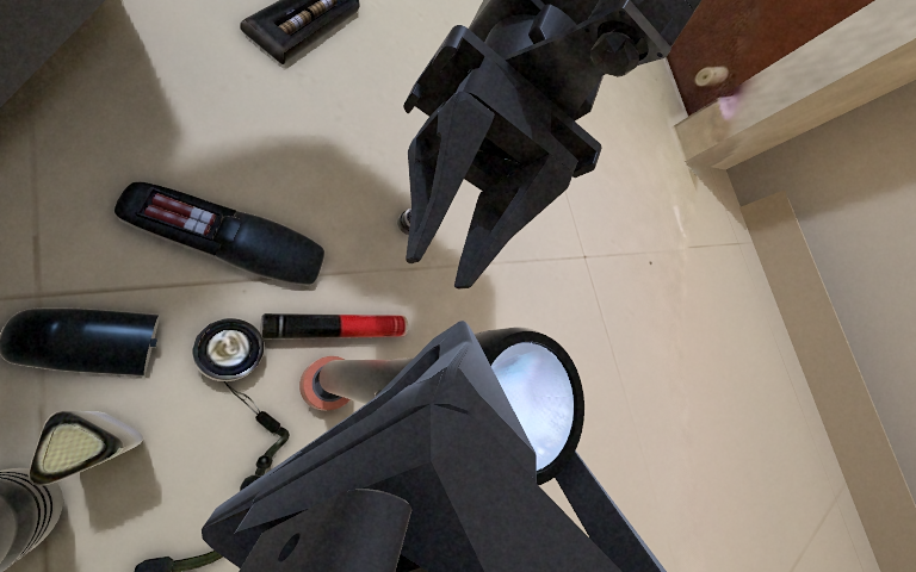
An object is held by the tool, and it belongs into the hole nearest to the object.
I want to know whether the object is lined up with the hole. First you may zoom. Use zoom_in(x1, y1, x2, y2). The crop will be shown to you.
zoom_in(290, 320, 410, 440)
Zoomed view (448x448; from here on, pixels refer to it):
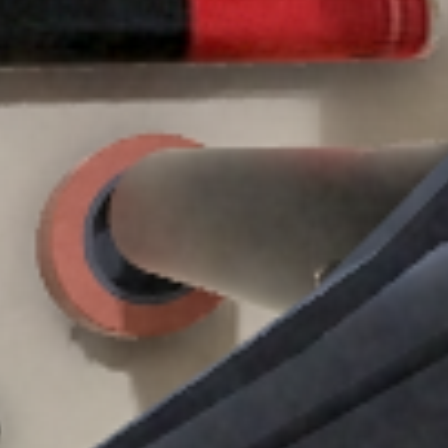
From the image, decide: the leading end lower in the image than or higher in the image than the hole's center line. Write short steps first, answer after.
Leading end at [171, 210], hole at [154, 232]
Gap along the axis ≈ 19.5 mm
Pushed straight in, it lands at [149, 216]
Its miss has a component of 15.7 px toward the top of the picture
Scale that way ≈ 4.37 px/mm
Offset = 15.7 / 4.37 = 3.6 mm
So: higher
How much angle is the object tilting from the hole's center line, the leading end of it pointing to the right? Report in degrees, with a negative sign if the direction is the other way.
1
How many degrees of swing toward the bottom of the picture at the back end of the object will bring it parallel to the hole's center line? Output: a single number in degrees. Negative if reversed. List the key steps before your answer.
Leading end at [171, 210]
50 mm back along its center line: [231, 219]
If it were straight, that would be at [238, 190]
The difference has a component of 29.2 px toward the bottom of the picture
At about 5.22 px/mm, that's 29.2 / 5.22 = 5.6 mm
Its back end leans asin(5.6 / 50) = 6° that way, so its leading end points toward the top of the picture
So: -6
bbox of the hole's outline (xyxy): [91, 170, 215, 296]
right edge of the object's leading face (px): [231, 213]
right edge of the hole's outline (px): [215, 235]
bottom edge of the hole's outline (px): [148, 296]
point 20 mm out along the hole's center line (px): [177, 226]
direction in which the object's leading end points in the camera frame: [-0.51, 0.17, 0.85]
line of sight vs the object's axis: 13°
